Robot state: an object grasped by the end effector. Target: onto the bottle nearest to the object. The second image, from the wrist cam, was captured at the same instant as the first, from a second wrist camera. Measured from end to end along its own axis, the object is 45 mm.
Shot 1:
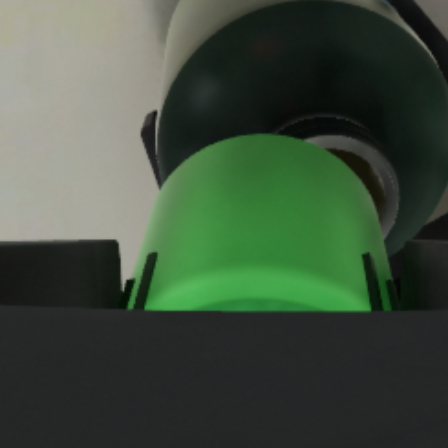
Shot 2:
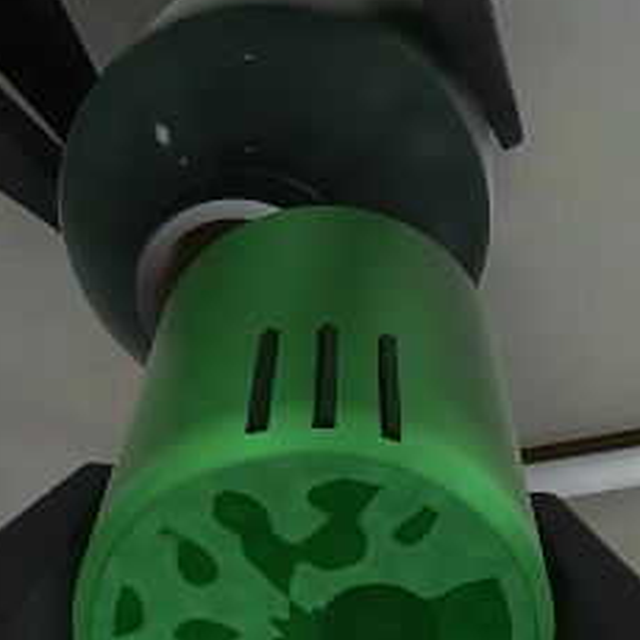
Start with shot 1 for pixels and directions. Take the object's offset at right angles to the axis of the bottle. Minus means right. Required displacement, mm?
-11.4 mm

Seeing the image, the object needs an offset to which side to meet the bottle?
The right

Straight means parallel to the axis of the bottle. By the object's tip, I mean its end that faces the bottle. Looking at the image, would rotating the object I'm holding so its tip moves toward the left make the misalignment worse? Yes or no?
No

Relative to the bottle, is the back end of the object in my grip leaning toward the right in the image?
No

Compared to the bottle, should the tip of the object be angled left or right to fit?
Left.
